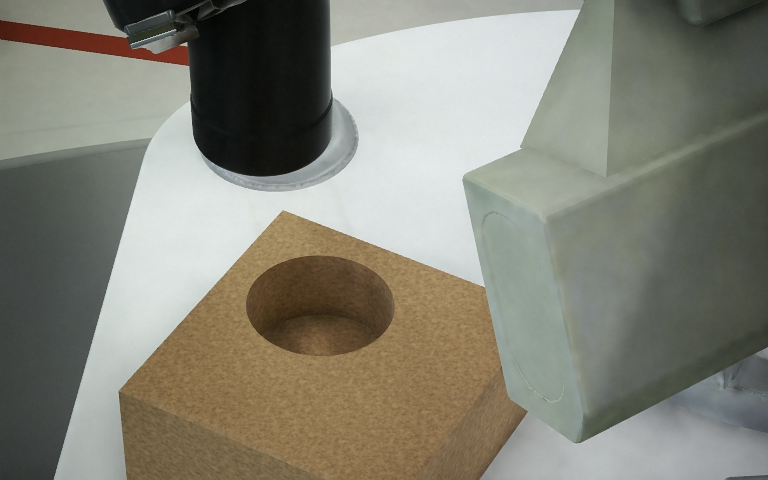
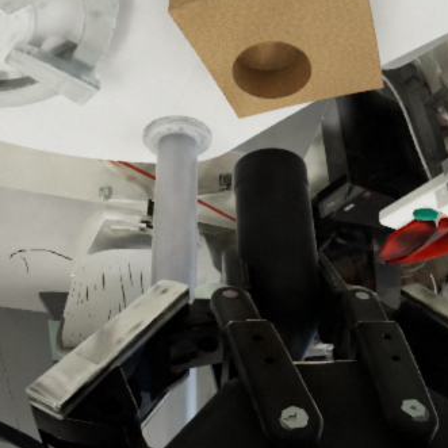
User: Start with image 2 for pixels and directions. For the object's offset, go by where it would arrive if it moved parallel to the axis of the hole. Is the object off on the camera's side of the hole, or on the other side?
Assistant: the other side

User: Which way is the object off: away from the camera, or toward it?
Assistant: away

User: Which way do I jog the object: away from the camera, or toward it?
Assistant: toward

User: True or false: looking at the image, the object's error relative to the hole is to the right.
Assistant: False
